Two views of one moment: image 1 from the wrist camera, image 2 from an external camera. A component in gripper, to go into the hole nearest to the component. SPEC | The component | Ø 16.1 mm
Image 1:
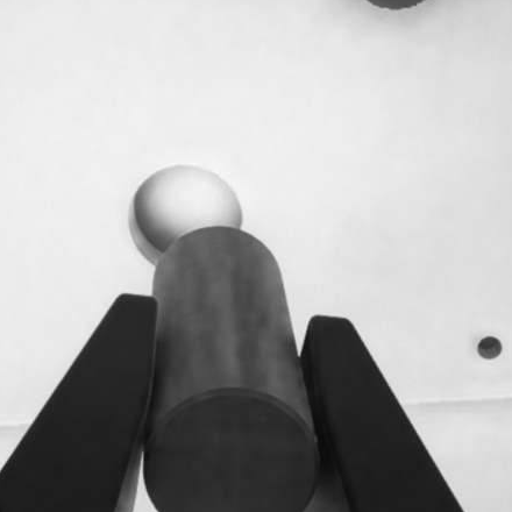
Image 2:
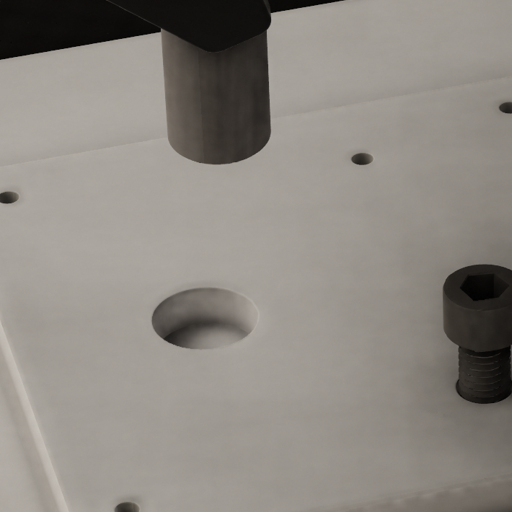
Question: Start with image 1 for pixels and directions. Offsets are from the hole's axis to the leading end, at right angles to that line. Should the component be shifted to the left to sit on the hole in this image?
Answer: Yes
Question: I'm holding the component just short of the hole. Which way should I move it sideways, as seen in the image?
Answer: Left.
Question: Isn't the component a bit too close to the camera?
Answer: Yes
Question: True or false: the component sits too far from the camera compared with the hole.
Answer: False
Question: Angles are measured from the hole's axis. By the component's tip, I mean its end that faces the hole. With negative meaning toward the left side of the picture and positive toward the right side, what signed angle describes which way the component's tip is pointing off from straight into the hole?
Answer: -5°
